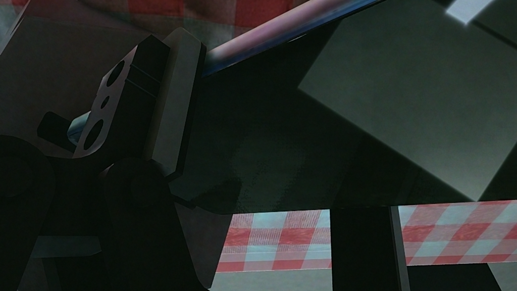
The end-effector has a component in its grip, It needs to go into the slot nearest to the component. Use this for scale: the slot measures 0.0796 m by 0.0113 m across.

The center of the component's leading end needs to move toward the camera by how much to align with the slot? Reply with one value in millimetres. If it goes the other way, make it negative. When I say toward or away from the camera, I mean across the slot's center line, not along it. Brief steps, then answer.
Leading end at [150, 174], slot at [128, 165]
Gap along the axis ≈ 16.6 mm
Pushed straight in, it lands at [132, 177]
Its miss has a component of 1.3 px away from the camera
Scale that way ≈ 2.12 px/mm
Offset = 1.3 / 2.12 = 0.6 mm
=> 0.6

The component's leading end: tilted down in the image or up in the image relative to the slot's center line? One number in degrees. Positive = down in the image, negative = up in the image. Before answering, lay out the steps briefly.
Leading end at [150, 174]
50 mm back along its center line: [222, 159]
If it were straight, that would be at [222, 160]
The difference has a component of 1.4 px up in the image
At about 3.02 px/mm, that's 1.4 / 3.02 = 0.5 mm
Its rear end leans asin(0.5 / 50) = 1° that way, so its leading end points down in the image
=> 1

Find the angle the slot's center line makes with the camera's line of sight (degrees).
26 degrees

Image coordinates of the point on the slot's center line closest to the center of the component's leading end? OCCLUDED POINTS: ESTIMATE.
[146, 161]
